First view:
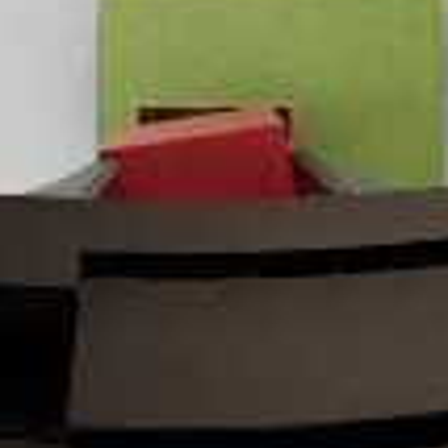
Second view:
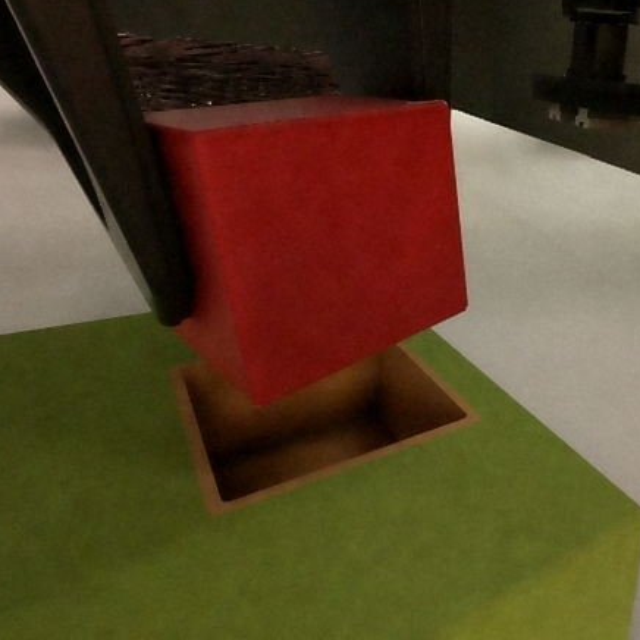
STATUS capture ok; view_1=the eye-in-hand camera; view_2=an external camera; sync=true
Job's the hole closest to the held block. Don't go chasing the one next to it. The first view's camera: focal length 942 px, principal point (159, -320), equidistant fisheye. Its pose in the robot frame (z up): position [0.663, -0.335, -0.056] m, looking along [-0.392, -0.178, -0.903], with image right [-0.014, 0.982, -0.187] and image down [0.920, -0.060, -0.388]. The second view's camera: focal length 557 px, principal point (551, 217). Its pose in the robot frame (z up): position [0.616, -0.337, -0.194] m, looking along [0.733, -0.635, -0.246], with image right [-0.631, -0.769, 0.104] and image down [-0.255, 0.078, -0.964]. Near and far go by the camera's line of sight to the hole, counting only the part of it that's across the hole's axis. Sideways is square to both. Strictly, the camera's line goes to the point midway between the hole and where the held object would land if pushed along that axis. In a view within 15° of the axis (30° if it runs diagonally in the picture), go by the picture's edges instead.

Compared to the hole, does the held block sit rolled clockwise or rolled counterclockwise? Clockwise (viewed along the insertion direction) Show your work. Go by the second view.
Across its leading end, its midline runs from (205, 364) to (408, 284)
Matched to the hole, that would run from (200, 357) to (416, 288)
So it's rolled about 10° counterclockwise
So: counterclockwise
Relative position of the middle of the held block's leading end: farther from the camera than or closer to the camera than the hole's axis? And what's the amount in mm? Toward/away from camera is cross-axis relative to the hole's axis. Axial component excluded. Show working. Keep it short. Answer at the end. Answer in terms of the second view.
Leading end at (320, 319), hole at (321, 392)
Gap along the axis ≈ 11.1 mm
Pushed straight in, it lands at (320, 391)
Its miss has a component of 0.9 px farther from the camera
Scale that way ≈ 3.86 px/mm
Offset = 0.9 / 3.86 = 0.2 mm
So: farther, 0.2 mm
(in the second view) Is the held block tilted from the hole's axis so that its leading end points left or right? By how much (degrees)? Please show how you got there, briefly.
Leading end at (320, 319)
20 mm back along its center line: (294, 176)
If it were straight, that would be at (320, 175)
The difference has a component of 26.3 px left
At about 8.59 px/mm, that's 26.3 / 8.59 = 3.1 mm
Its tail end leans asin(3.1 / 20) = 9° that way, so its leading end points right
So: right, 9 degrees
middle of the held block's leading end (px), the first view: (204, 193)
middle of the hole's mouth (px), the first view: (212, 184)
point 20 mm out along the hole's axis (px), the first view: (196, 199)
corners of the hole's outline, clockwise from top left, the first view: (136, 106), (290, 107), (289, 260), (134, 256)
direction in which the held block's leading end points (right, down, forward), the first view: [0.05, 0.34, 0.94]
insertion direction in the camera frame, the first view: [0.19, 0.39, 0.90]
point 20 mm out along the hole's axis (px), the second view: (321, 258)
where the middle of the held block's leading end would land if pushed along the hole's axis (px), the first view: (212, 185)
